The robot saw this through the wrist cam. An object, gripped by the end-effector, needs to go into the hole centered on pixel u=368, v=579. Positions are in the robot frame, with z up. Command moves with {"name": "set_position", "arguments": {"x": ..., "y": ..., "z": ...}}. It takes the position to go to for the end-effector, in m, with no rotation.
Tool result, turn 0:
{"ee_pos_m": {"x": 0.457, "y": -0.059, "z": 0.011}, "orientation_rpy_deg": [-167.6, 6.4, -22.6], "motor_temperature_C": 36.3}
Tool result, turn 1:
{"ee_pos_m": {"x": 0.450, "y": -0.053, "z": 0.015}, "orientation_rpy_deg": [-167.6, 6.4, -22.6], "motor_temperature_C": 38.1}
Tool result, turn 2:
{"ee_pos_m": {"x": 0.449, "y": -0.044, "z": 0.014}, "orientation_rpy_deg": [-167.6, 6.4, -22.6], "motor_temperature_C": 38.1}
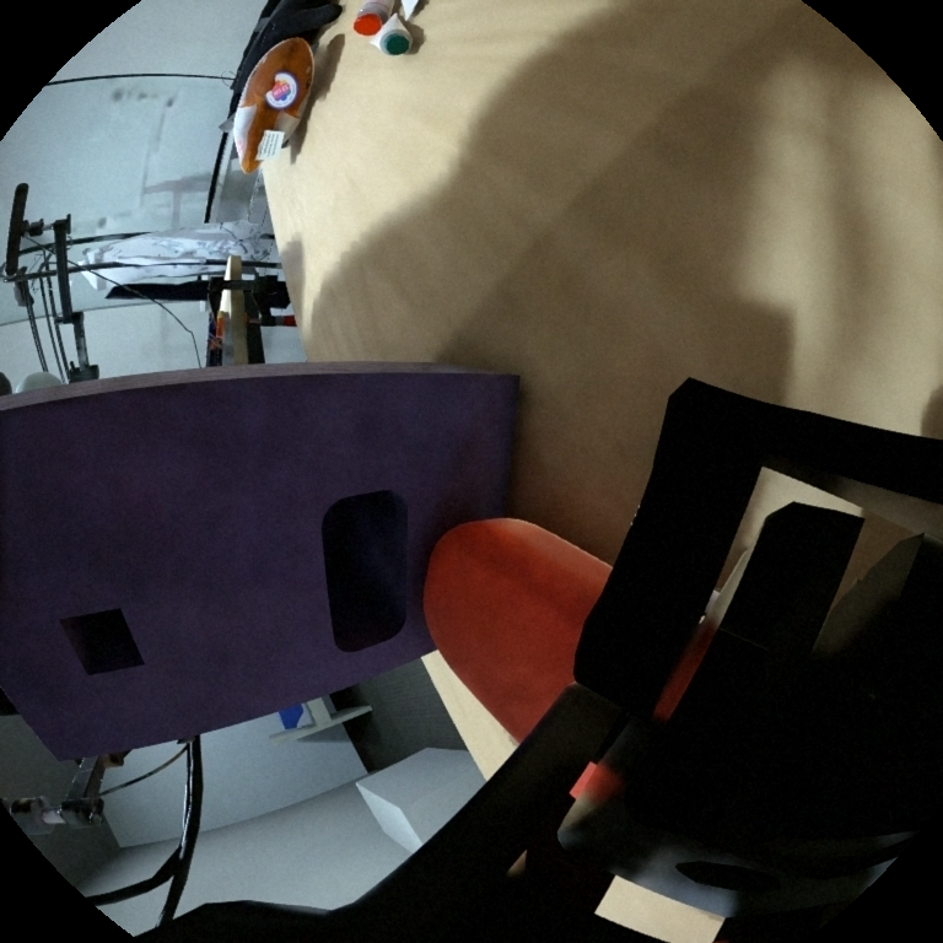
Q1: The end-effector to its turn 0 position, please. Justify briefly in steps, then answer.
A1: Now at {"x": 0.449, "y": -0.044, "z": 0.014}
Move by {"x": 0.008, "y": -0.015, "z": -0.003}
x: 0.449 + 0.008 = 0.457
y: -0.044 - 0.015 = -0.059
z: 0.014 - 0.003 = 0.011
=> {"name": "set_position", "arguments": {"x": 0.457, "y": -0.059, "z": 0.011}}
